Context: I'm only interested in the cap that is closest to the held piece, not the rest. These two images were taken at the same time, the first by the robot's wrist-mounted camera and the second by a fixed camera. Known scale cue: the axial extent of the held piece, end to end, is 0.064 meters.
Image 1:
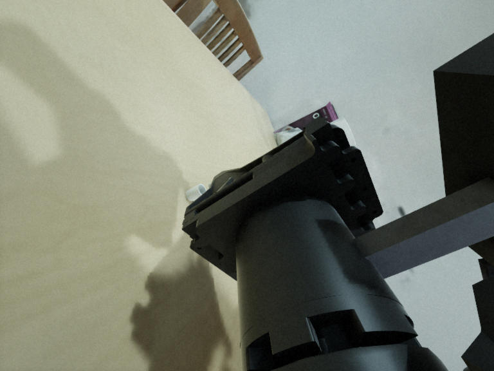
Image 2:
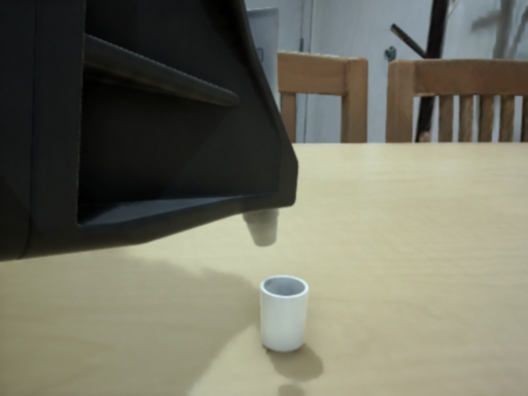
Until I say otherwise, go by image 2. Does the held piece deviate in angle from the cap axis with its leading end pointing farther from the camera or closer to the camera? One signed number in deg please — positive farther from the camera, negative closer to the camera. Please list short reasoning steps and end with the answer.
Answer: Leading end at [265, 241]
10 mm back along its center line: [260, 212]
If it were straight, that would be at [266, 209]
The difference has a component of 2.0 px closer to the camera
At about 1.06 px/mm, that's 2.0 / 1.06 = 1.9 mm
Its back end leans asin(1.9 / 10) = 11° that way, so its leading end points farther from the camera
Final answer: 11
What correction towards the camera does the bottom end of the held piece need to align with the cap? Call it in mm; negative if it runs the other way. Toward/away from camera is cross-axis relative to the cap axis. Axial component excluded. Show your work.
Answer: Image 2: leading end at [265, 241], cap at [284, 286]
Image 1: leading end at [210, 186], cap at [202, 190]
Let g be the gap along the axis, d the offset away from image 2's camera, and s the offset to the right in image 2
s ≈ -6.3 mm
In image 2 it looks 12.5 mm out along the axis: 0.89 g + 0.45 d + 0.01 s = 12.5
In image 1 it looks 0.1 mm across the axis (down is positive): -0.92 d + 0.4 s = 0.1
Solving: g = 15.6 mm, d = -2.8 mm
Final answer: -2.8
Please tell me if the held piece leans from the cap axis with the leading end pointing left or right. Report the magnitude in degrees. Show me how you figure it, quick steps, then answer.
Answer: Leading end at [265, 241]
10 mm back along its center line: [260, 212]
If it were straight, that would be at [266, 209]
The difference has a component of 5.5 px left
At about 3.48 px/mm, that's 5.5 / 3.48 = 1.6 mm
Its back end leans asin(1.6 / 10) = 9° that way, so its leading end points right
Final answer: 9° right
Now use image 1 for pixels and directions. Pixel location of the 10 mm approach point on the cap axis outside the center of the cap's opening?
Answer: [209, 186]
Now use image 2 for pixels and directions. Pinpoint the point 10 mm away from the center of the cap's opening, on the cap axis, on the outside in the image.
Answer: [285, 256]
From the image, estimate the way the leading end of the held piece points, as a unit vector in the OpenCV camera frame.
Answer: [0.13, 0.89, 0.44]
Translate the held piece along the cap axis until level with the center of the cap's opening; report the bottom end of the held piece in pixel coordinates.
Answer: [263, 289]
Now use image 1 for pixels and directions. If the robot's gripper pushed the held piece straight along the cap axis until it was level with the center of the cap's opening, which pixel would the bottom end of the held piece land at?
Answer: [199, 191]
